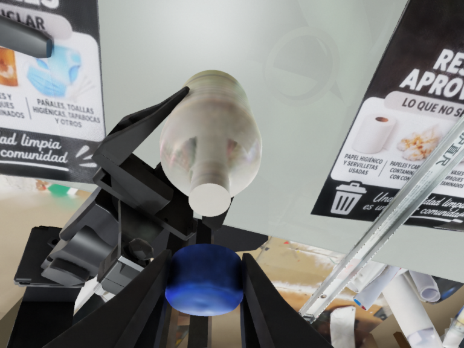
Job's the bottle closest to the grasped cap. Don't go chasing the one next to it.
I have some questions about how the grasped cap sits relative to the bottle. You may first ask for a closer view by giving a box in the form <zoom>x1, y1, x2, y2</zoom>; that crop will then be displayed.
<zoom>90, 100, 300, 310</zoom>
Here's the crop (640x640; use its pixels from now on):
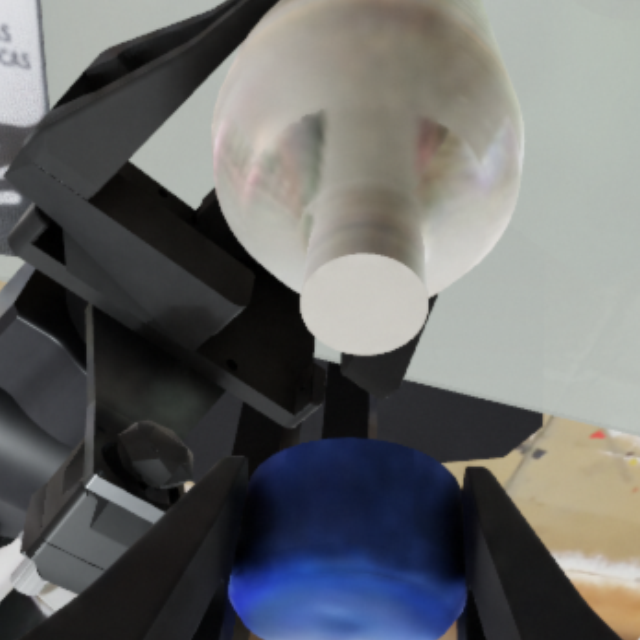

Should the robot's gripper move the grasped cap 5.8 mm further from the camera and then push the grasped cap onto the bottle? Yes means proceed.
No. Swing the grasped cap's rear end 8.8 deg nearer to the camera, pivoting on its leading end. Then make that move, and guide it straight on.

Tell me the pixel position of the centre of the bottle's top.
(364,306)

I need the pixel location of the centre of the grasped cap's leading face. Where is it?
(355,498)

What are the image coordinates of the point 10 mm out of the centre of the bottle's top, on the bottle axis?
(363,341)

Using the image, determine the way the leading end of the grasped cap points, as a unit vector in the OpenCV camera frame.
[-0.01, -0.65, 0.76]

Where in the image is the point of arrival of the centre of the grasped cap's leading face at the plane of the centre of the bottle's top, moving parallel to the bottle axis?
(364,281)
